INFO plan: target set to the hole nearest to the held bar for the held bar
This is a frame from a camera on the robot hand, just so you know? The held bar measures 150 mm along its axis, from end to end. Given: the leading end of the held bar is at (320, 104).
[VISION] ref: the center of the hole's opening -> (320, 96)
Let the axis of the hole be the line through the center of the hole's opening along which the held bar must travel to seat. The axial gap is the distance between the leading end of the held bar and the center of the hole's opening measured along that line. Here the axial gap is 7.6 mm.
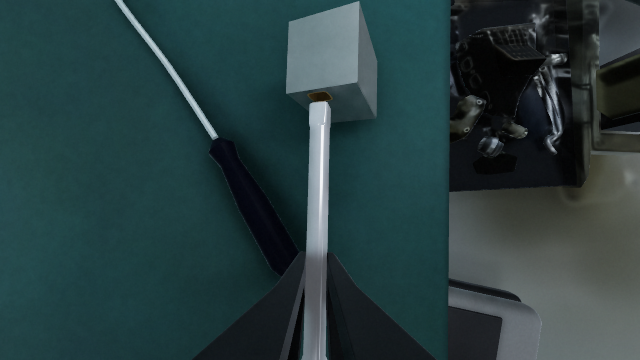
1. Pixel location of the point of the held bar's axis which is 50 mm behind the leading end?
(318, 202)
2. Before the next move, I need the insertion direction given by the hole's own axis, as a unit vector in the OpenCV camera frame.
[0.03, -1.00, 0.06]
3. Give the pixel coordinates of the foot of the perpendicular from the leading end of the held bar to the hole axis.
(319, 110)
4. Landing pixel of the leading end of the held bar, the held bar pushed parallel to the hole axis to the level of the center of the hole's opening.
(320, 90)
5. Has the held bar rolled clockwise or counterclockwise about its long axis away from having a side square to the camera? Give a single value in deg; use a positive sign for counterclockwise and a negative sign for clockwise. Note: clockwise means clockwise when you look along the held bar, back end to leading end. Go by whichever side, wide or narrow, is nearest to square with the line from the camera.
16
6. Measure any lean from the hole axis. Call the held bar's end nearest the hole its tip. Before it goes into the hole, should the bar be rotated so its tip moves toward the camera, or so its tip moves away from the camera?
It should be rotated so its tip moves toward the camera.
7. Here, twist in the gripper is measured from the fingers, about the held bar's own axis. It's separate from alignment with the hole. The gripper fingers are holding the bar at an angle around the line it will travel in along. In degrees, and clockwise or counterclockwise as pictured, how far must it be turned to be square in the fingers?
17 degrees, clockwise
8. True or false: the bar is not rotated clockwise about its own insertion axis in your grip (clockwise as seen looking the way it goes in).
True
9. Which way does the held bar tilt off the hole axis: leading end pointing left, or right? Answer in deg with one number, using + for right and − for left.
0
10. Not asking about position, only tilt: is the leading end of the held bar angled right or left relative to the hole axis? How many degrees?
0 degrees
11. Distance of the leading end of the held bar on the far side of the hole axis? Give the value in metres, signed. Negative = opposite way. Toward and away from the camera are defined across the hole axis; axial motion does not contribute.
-0.0082
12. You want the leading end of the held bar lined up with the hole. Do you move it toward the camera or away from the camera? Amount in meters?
away, 0.0082 m
